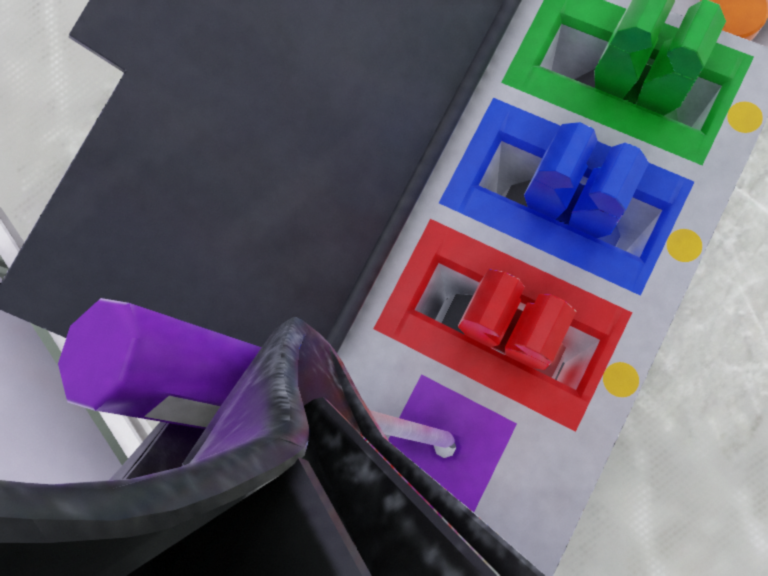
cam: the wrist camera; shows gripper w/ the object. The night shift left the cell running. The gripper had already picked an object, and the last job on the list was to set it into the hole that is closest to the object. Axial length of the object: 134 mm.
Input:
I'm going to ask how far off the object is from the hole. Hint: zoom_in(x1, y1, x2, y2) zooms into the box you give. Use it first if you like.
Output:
zoom_in(390, 390, 490, 490)
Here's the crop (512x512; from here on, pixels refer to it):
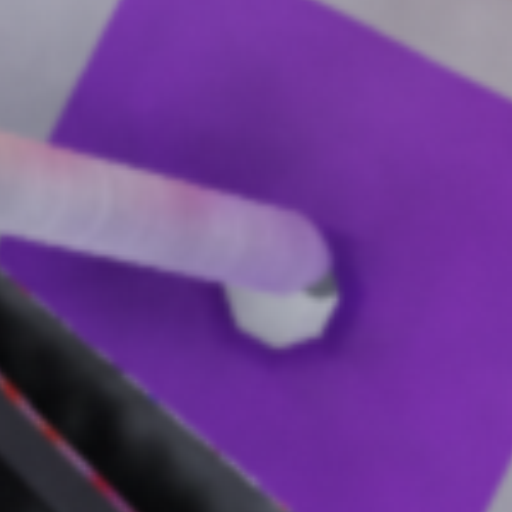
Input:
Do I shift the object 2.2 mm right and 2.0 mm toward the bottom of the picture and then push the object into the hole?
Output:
No. That move goes the wrong way. Swing the object's rear end 22.2° right and 7.2° toward the bottom of the picture, pivoting on its leading end. Move the object 2.2 mm left and 2.0 mm toward the bottom of the picture. Then guide it straight in.
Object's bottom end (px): [311, 260]
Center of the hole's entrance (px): [279, 290]
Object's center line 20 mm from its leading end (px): [165, 223]
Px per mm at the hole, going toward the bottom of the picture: 16.5
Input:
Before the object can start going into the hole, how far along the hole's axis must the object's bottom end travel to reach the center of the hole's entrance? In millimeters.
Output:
Can't tell exactly when looking along the axis: probably 0 to 10 mm. A side view would help.
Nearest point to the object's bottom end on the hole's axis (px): [276, 293]
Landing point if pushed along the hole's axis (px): [313, 258]
